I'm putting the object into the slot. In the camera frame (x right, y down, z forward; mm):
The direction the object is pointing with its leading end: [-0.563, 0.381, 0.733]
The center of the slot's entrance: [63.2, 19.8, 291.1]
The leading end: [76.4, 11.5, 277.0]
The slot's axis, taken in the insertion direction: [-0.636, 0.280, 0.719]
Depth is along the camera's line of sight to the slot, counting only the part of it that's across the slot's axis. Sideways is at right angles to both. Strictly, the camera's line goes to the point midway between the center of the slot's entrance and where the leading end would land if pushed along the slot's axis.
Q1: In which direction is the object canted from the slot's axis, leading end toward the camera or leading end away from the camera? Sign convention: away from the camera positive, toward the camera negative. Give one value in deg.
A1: 3

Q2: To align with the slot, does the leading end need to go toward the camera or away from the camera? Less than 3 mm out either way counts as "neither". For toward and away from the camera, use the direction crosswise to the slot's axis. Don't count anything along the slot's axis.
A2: neither

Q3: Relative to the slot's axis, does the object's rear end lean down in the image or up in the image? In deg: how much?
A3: 7° up

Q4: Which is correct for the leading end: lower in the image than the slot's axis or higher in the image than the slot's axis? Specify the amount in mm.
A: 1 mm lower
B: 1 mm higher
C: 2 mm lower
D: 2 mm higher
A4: D
